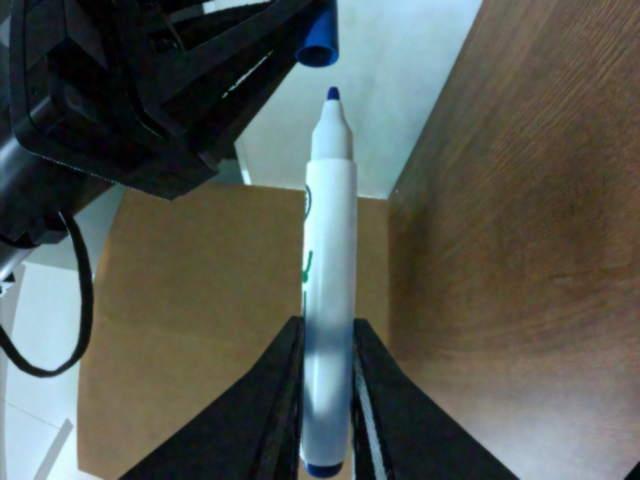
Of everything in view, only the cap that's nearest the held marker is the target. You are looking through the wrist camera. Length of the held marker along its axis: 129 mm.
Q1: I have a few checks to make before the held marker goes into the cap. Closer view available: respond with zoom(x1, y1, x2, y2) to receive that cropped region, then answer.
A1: zoom(290, 10, 450, 170)
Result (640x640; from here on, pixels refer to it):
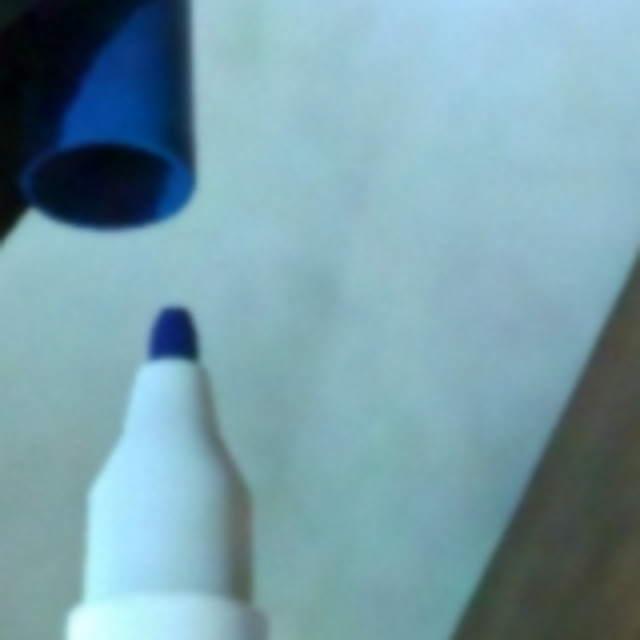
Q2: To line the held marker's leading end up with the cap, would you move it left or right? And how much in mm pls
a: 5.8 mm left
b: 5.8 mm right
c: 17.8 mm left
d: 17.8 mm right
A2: a
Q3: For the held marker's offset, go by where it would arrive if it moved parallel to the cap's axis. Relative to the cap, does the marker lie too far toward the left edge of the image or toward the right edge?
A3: It lies too far toward the right edge.
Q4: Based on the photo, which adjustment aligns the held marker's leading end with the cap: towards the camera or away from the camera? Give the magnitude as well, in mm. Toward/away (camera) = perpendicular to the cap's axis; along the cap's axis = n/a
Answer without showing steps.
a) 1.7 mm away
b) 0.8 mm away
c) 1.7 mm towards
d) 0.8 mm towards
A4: a
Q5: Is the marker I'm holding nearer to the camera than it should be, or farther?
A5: It's nearer than it should be.
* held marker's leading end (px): x=174, y=307
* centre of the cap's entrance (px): x=107, y=186
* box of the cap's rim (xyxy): [30, 143, 184, 226]
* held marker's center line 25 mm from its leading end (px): x=168, y=588
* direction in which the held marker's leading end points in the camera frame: [0.03, -1.00, 0.05]
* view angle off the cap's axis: 55.6°
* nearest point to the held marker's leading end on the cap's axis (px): x=104, y=315
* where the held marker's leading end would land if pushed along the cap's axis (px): x=174, y=177
